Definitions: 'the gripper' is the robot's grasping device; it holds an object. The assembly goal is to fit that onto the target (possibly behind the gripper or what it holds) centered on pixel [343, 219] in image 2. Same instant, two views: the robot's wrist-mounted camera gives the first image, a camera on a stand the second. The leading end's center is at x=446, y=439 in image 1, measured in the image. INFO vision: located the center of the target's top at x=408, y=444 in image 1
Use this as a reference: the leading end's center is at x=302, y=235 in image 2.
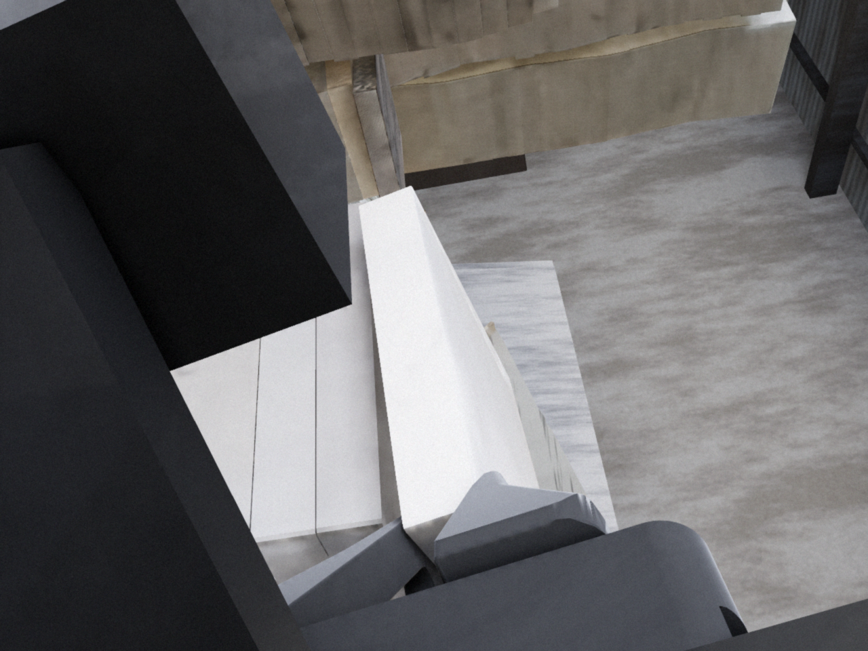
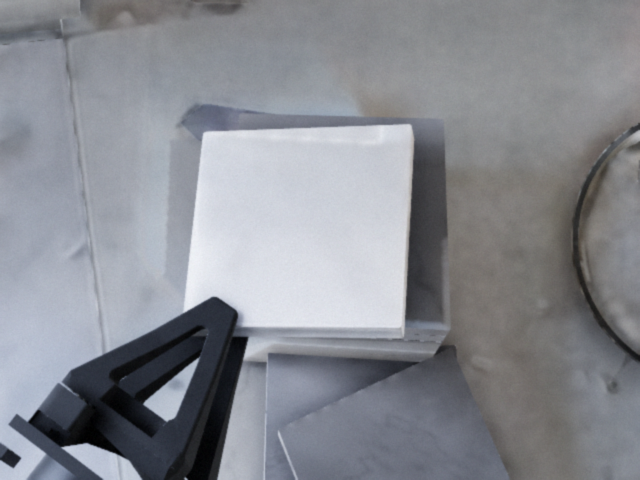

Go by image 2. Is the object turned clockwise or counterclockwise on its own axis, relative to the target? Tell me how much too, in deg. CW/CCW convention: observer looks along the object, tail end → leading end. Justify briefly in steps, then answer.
Across its leading end, its midline runs from x=196, y=235 to x=410, y=235
Matched to the target, that would run from x=196, y=237 to x=410, y=232
So it's rolled about 1° clockwise
=> 1 deg clockwise

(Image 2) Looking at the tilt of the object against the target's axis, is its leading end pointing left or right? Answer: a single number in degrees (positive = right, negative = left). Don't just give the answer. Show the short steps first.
Leading end at x=302, y=235
10 mm back along its center line: x=299, y=228
If it were straight, that would be at x=303, y=229
The difference has a component of 4.2 px left
At about 2.16 px/mm, that's 4.2 / 2.16 = 1.9 mm
Its tail end leans asin(1.9 / 10) = 11° that way, so its leading end points right
=> 11

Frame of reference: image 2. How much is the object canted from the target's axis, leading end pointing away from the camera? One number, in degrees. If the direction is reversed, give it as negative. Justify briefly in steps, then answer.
Leading end at x=302, y=235
10 mm back along its center line: x=299, y=228
If it were straight, that would be at x=303, y=229
The difference has a component of 1.0 px farther from the camera
At about 2.09 px/mm, that's 1.0 / 2.09 = 0.5 mm
Its tail end leans asin(0.5 / 10) = 3° that way, so its leading end points closer to the camera
=> -3

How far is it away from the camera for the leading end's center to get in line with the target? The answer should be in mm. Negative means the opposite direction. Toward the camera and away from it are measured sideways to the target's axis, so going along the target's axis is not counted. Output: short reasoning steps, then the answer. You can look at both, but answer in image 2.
Image 2: leading end at x=302, y=235, target at x=343, y=219
Image 1: leading end at x=446, y=439, target at x=408, y=444
Let g be the gap along the axis, d the offset away from image 2's camera, and s the offset to the right in image 2
s ≈ -17.4 mm
In image 2 it looks -11.6 mm out along the axis: 0.27 g + 0.96 d + 0.04 s = -11.6
In image 1 it looks 10.2 mm out along the axis: 0.99 g + 0.07 d + 0.09 s = 10.2
Solving: g = 12.9 mm, d = -15.0 mm
=> 15.0
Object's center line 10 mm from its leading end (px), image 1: x=481, y=427
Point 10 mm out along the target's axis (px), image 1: x=442, y=439
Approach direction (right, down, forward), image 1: [-0.98, 0.16, 0.06]
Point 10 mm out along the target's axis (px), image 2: x=344, y=213
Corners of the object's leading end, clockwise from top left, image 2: x=204, y=139, x=413, y=137, x=407, y=338, x=189, y=336
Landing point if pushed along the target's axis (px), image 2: x=301, y=242
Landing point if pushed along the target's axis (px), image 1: x=399, y=446

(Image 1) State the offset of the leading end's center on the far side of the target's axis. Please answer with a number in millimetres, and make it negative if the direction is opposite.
-22.9

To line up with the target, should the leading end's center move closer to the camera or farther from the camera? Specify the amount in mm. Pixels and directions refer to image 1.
22.9 mm farther
